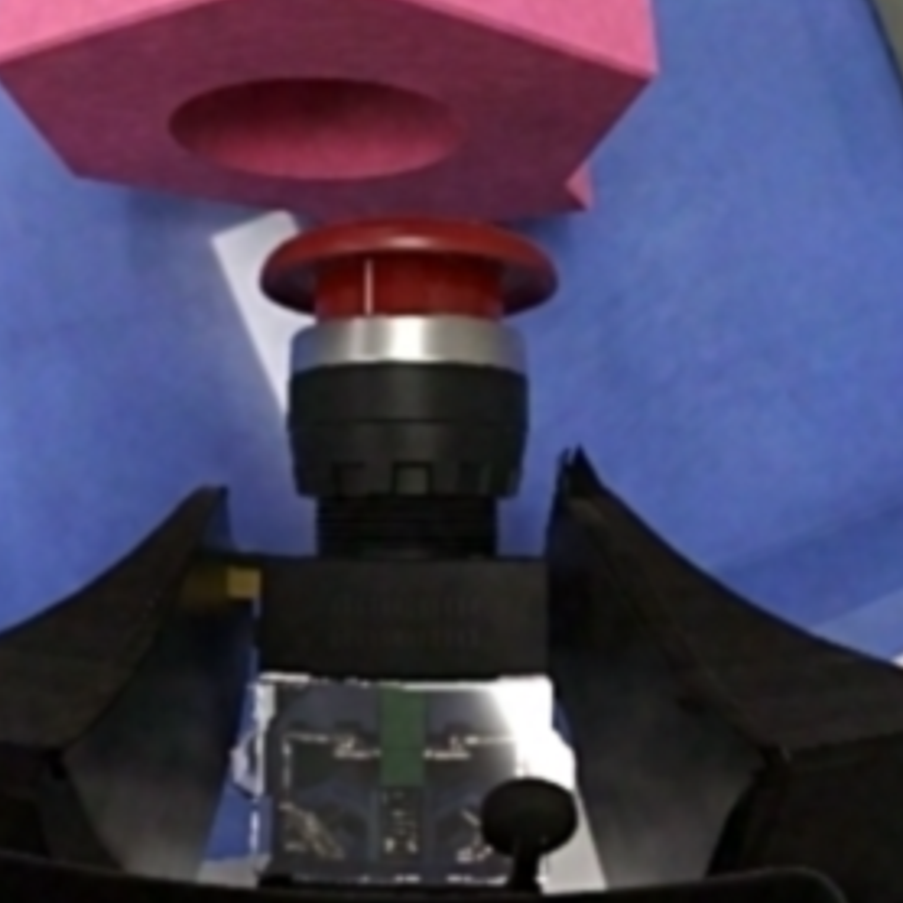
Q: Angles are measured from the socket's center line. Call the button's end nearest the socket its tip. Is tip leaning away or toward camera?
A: away

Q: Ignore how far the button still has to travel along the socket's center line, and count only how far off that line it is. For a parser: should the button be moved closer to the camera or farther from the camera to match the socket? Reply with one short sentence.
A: It should be moved farther from the camera.

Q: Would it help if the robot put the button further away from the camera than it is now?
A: Yes

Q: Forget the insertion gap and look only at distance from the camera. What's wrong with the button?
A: Too close to the camera.

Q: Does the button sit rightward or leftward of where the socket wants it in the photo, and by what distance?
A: Rightward, 11.9 mm
